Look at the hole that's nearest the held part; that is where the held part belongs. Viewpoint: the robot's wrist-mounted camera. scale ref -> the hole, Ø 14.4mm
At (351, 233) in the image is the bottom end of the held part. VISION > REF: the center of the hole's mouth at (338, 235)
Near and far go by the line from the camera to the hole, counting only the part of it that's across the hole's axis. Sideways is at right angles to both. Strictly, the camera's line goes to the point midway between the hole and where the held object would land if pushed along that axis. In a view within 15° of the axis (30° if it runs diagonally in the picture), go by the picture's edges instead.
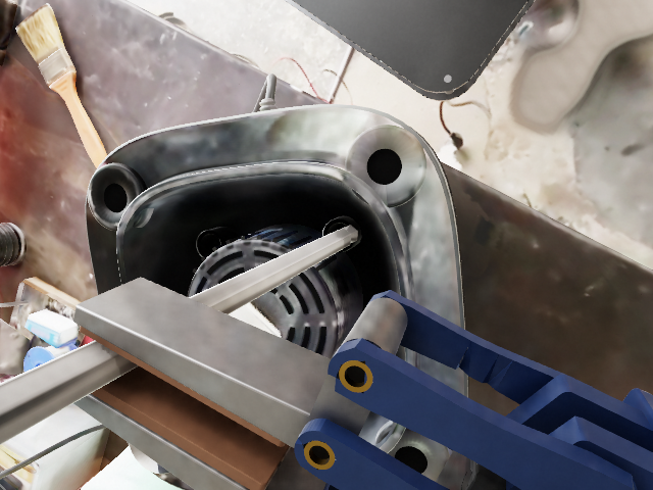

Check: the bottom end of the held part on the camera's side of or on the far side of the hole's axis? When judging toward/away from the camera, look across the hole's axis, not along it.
camera's side
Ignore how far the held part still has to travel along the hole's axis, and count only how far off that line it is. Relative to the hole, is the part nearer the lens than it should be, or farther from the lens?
Nearer
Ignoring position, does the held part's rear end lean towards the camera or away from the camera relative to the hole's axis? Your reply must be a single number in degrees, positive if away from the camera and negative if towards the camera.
7
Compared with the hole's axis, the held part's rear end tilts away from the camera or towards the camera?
away
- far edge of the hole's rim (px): (327, 241)
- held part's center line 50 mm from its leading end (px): (317, 250)
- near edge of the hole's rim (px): (350, 229)
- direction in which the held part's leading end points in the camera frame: [0.38, -0.19, 0.91]
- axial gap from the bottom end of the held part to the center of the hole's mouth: 2 mm
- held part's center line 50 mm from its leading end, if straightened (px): (327, 246)
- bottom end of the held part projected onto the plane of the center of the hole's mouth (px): (352, 232)
